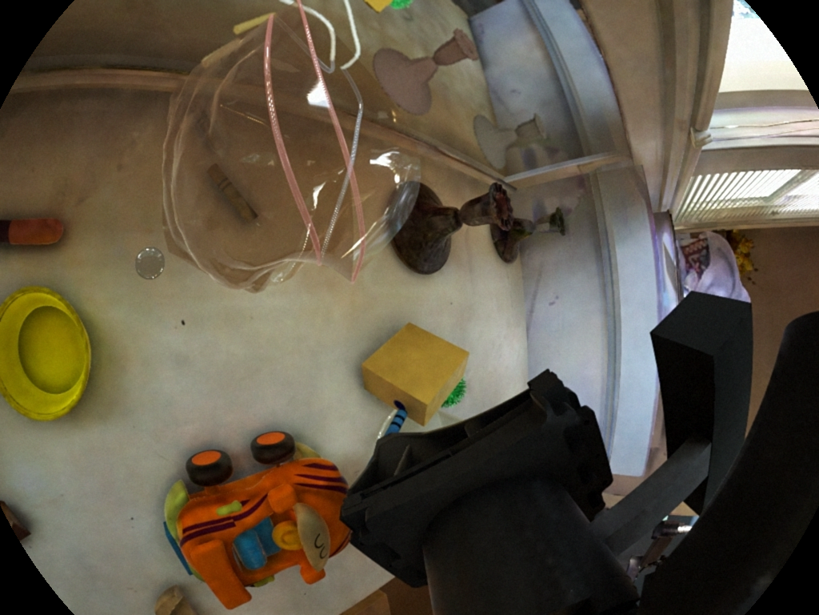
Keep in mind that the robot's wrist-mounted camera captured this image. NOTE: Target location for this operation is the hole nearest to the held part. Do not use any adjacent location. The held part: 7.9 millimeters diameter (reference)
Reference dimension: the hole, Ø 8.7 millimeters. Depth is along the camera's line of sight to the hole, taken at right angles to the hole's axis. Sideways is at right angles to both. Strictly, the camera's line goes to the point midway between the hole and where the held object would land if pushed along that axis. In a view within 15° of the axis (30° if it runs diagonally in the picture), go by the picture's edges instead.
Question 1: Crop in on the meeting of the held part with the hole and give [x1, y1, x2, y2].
[350, 360, 450, 460]
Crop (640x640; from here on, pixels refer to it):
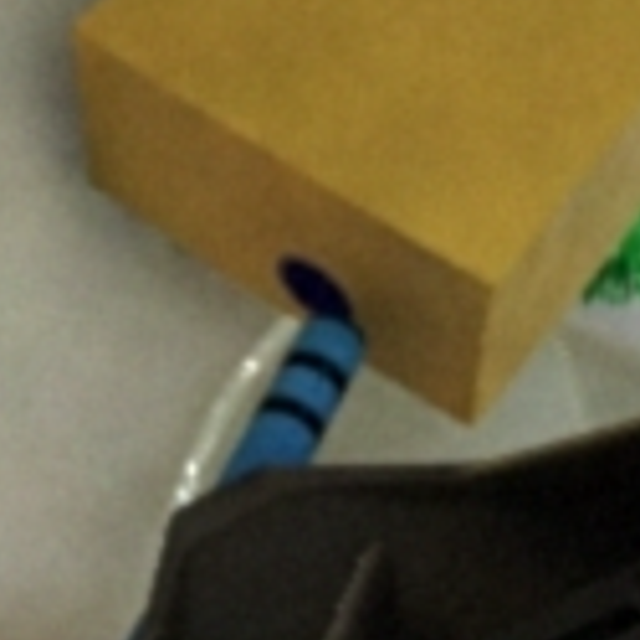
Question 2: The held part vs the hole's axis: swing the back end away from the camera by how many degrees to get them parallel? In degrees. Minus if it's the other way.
+14
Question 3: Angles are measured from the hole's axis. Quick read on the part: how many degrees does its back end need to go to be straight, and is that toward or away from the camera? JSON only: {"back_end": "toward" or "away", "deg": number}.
{"back_end": "away", "deg": 14}
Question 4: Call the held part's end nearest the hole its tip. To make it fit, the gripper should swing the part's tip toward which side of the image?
Right
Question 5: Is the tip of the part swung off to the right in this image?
No.
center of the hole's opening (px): (315, 291)
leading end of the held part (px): (337, 332)
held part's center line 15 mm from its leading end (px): (287, 427)
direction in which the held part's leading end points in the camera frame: [0.34, -0.44, 0.83]
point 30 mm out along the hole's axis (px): (148, 471)
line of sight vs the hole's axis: 63 degrees
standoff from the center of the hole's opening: 0.003 m
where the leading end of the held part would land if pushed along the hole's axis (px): (353, 314)
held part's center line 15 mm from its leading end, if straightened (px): (255, 423)
